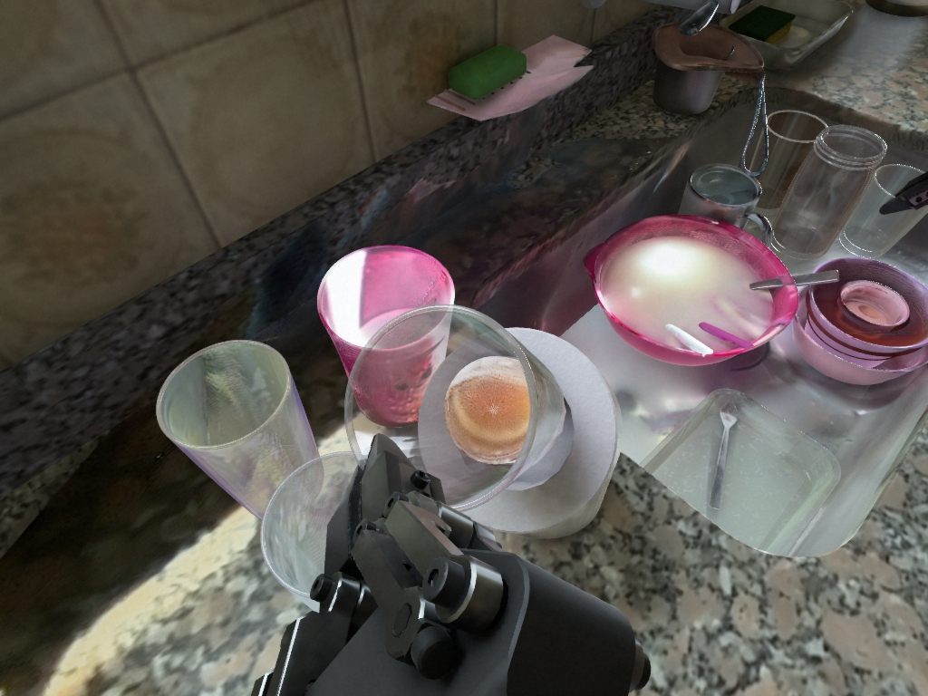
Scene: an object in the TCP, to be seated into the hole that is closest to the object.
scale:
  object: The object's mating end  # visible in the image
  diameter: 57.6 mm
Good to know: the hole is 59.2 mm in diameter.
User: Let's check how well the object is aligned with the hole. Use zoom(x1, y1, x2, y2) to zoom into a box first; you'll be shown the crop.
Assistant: zoom(370, 290, 650, 570)
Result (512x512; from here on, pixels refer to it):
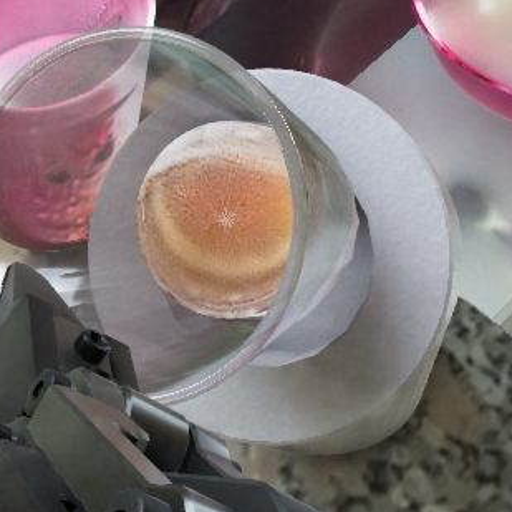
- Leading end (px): (261, 220)
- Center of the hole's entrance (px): (260, 252)
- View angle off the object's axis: 15.2°
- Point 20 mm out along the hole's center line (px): (242, 253)
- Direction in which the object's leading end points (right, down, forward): [0.34, 0.11, 0.93]

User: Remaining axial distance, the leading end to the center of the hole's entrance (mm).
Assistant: Unclear from nearly end-on: about 0 to 21 mm. A side view would settle it.
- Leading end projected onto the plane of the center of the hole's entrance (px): (271, 221)
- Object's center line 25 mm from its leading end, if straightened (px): (236, 217)
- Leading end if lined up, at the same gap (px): (249, 252)

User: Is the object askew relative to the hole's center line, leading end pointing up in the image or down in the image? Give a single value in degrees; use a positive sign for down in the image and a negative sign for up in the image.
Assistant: -0.7

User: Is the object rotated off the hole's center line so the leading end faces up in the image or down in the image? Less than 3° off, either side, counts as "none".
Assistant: none

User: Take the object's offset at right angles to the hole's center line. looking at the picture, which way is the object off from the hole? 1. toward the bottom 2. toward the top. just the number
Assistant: 2

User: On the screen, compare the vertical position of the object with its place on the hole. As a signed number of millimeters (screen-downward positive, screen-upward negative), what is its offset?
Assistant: -8.2 mm

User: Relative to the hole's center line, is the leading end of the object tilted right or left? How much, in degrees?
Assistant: 2.4° right

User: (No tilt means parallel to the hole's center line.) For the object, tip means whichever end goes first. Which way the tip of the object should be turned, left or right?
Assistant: It should be turned to the left.
